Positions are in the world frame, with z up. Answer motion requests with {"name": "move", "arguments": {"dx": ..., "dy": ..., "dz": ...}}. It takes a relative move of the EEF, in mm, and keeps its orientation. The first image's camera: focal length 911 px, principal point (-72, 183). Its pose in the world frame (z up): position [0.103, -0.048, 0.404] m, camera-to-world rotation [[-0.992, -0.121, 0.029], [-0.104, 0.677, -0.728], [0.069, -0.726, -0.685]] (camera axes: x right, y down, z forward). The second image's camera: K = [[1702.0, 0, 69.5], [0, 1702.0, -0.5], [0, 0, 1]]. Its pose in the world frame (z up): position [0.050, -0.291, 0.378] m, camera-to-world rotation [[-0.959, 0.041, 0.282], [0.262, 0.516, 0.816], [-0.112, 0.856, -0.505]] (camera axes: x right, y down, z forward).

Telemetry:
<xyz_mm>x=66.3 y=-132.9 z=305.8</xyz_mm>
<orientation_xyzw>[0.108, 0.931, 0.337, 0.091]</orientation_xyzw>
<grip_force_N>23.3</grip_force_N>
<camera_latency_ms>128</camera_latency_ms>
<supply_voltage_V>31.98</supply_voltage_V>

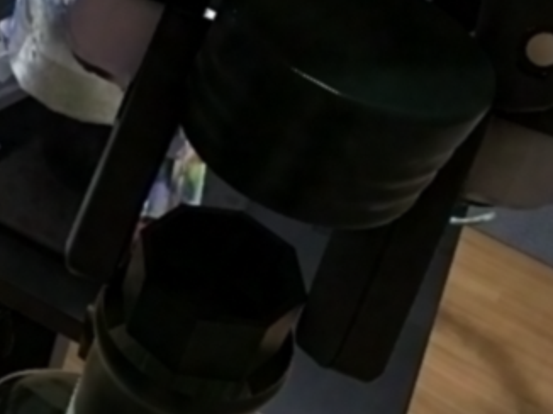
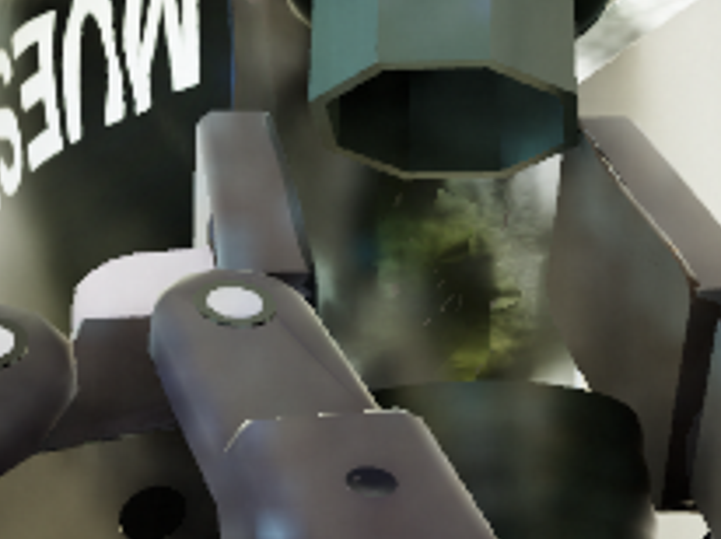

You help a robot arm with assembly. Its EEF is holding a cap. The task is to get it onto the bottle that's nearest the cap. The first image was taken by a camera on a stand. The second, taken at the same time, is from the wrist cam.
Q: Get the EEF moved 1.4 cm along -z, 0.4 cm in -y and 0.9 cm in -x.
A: {"name": "move", "arguments": {"dx": -9.0, "dy": -4.0, "dz": -14.0}}
